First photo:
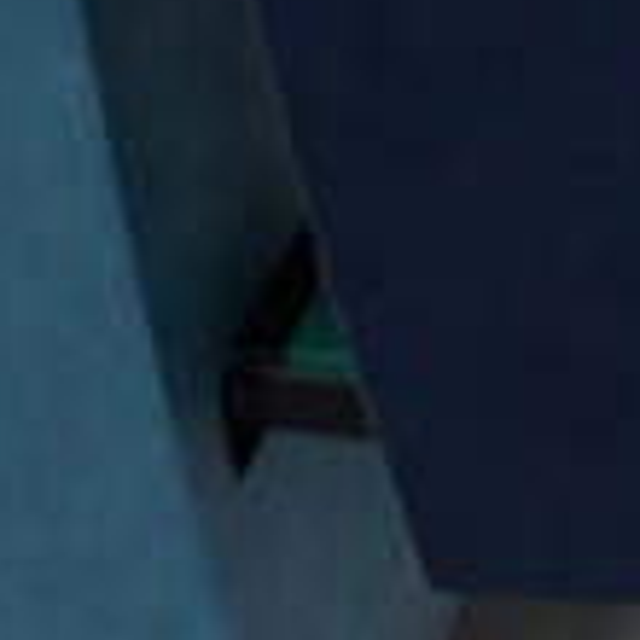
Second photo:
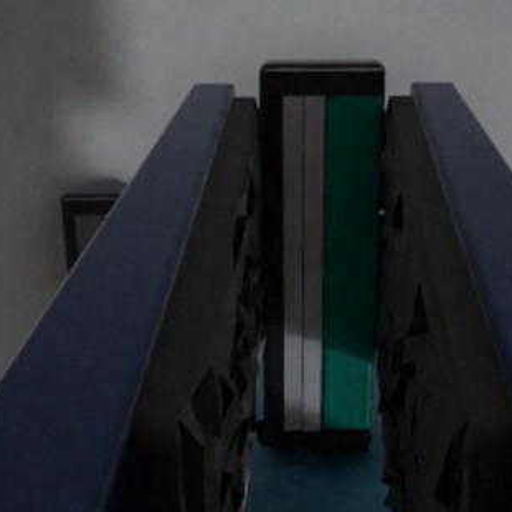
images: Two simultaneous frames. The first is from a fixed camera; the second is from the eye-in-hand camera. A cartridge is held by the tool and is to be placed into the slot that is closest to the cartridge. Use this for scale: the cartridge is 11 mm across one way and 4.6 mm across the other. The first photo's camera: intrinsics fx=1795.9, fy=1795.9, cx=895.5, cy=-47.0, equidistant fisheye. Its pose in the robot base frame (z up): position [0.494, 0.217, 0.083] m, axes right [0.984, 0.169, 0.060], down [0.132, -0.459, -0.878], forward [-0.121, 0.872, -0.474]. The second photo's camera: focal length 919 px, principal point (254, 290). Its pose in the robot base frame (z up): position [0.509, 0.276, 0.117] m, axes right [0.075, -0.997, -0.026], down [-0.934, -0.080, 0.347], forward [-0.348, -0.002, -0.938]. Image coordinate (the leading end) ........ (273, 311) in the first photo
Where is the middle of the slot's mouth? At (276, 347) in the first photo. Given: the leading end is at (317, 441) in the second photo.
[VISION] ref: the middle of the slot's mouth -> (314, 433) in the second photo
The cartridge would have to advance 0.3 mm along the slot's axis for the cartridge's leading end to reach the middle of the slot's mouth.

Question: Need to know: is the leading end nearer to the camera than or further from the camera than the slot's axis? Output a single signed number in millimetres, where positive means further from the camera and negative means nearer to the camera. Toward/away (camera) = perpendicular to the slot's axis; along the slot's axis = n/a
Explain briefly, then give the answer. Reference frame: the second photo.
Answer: The second photo: leading end at (317, 441), slot at (314, 433)
The first photo: leading end at (273, 311), slot at (276, 347)
Let g be the gap along the axis, d the offset away from the second photo's camera, and s the offset to the right in the second photo
s ≈ 0.4 mm
In the second photo it looks -0.8 mm out along the axis: 0.87 g + 0.49 d = -0.8
In the first photo it looks -1.5 mm across the axis (down is positive): 0.76 d + 0.65 s = -1.5
Solving: g = 0.4 mm, d = -2.3 mm
Answer: -2.3
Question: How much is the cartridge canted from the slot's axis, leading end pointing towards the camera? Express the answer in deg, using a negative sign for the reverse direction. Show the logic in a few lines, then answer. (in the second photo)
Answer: If it were straight, the cartridge would be seen about 60° from end-on
It's seen about 58° from end-on
Its tail end leans 60 - 58 = 2° nearer to the camera, so its leading end points further from the camera
Answer: -2
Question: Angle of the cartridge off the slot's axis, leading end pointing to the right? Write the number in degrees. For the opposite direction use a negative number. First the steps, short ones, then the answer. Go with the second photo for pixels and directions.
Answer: Leading end at (317, 441)
30 mm back along its center line: (320, 156)
If it were straight, that would be at (323, 153)
The difference has a component of 2.6 px to the left
At about 11.0 px/mm, that's 2.6 / 11.0 = 0.2 mm
Its tail end leans asin(0.2 / 30) = 0° that way
Answer: 0
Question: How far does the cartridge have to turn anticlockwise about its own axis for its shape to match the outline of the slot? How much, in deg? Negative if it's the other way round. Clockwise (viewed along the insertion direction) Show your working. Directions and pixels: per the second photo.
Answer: Across its leading end, its midline runs from (264, 440) to (371, 442)
Matched to the slot, that would run from (264, 441) to (371, 441)
So it's rolled about 2° clockwise
Answer: +2
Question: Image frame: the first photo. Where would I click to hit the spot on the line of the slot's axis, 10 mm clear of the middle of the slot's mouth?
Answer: (493, 381)
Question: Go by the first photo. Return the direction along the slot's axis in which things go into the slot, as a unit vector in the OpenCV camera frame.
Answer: [-0.99, -0.09, 0.05]
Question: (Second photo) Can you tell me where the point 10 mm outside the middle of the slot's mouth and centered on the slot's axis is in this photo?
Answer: (316, 346)
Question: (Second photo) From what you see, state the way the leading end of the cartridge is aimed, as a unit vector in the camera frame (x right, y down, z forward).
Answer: [0.02, 0.92, 0.38]
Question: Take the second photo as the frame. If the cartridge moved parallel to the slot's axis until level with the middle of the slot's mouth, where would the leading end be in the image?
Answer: (317, 444)
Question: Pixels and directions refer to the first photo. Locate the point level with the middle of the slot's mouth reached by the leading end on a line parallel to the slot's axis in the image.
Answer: (266, 310)
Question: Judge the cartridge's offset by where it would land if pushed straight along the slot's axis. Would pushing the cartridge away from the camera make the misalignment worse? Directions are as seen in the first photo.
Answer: No
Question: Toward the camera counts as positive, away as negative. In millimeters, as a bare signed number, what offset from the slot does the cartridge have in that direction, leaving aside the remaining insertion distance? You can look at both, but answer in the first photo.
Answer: 1.8
